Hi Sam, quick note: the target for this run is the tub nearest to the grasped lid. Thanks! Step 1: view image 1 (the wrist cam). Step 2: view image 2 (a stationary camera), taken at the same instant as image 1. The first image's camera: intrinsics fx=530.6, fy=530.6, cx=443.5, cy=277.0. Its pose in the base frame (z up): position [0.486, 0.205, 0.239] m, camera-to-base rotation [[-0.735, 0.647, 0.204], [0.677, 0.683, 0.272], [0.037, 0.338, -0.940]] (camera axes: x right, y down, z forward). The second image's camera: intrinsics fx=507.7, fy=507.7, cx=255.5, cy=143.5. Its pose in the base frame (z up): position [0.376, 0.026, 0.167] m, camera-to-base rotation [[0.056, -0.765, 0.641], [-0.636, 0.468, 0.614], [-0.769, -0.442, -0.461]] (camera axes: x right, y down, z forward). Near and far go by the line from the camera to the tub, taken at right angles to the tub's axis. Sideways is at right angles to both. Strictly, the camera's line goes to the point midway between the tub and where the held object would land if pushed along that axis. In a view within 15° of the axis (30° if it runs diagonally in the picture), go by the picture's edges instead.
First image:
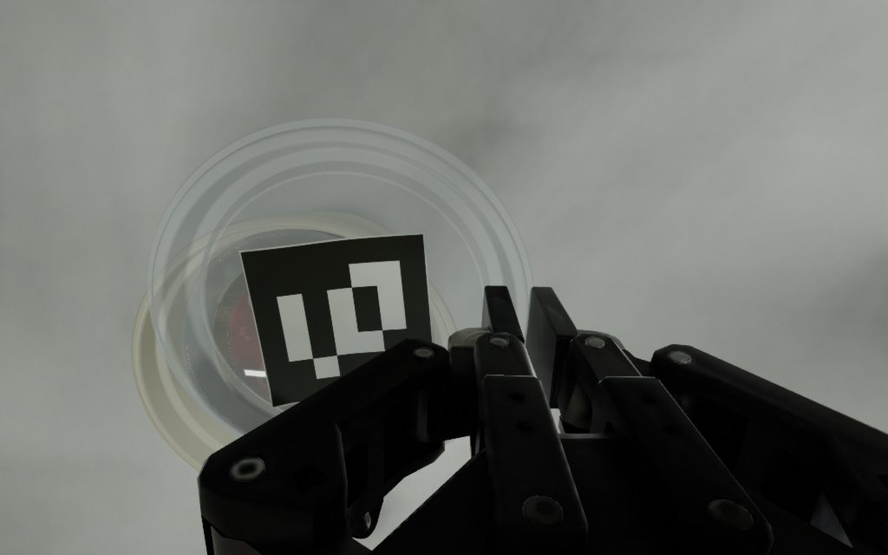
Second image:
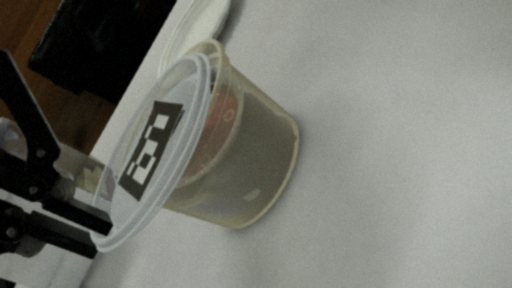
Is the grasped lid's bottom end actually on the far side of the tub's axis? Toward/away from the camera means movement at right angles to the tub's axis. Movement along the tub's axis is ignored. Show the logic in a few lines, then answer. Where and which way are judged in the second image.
The second image: leading end at [158, 153], tub at [164, 119]
The first image: leading end at [347, 306], tub at [299, 377]
Let g be the gap along the axis, d the offset away from the second image's camera, and s the offset downward in the second image
s ≈ 19.2 mm
In the second image it looks -5.8 mm out along the axis: 0.96 g + 0.3 d - 0.01 s = -5.8
In the first image it looks -26.4 mm out along the axis: 0.54 g + 0.76 d - 0.37 s = -26.4
Solving: g = 2.7 mm, d = -27.3 mm
Final answer: No

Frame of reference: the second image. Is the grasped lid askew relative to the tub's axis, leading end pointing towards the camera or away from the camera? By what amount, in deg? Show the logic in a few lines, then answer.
If it were straight, the grasped lid would be seen about 72° from end-on
It's seen about 73° from end-on
Its tail end leans 73 - 72 = 1° away from the camera, so its leading end points towards the camera
Final answer: 1 degree towards

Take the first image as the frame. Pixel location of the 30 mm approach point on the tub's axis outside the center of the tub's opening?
[277, 429]

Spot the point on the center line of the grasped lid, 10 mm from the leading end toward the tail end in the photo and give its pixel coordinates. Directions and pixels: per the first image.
[343, 319]

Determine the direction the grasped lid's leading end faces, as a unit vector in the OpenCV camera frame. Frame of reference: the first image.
[-0.04, -0.36, 0.93]

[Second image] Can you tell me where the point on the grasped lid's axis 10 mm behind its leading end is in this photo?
[142, 145]

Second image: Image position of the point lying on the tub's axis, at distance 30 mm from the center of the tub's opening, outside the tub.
[121, 95]

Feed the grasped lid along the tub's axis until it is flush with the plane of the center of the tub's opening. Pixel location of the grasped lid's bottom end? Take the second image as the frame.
[162, 155]

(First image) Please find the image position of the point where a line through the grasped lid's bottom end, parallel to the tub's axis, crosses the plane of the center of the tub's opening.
[348, 303]
